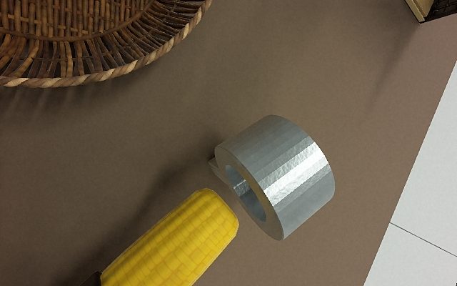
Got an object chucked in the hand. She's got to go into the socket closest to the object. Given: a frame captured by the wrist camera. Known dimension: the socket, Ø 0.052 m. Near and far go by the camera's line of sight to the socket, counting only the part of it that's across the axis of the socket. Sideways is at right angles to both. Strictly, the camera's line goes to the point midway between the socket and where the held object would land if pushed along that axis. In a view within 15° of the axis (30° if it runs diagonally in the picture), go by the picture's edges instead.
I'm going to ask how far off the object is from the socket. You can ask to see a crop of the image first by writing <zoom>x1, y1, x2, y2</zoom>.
<zoom>100, 76, 310, 286</zoom>
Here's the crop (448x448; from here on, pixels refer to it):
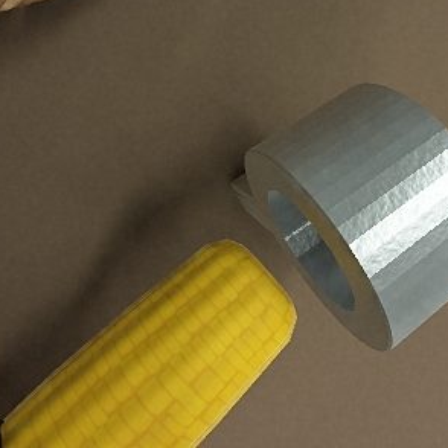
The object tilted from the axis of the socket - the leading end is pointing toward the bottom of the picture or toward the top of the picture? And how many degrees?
8° up
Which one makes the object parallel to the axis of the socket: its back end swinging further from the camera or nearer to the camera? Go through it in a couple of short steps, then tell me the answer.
If it were straight, the object would be seen about 82° from end-on
It's seen about 86° from end-on
Its back end leans 86 - 82 = 4° further from the camera, so its leading end points nearer to the camera
=> nearer
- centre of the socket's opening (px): [308, 249]
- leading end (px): [267, 271]
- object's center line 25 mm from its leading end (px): [215, 321]
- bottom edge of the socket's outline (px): [351, 311]
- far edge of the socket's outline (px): [296, 257]
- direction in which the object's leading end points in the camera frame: [0.73, -0.63, 0.25]
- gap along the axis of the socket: 16.4 mm
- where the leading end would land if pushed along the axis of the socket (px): [302, 246]
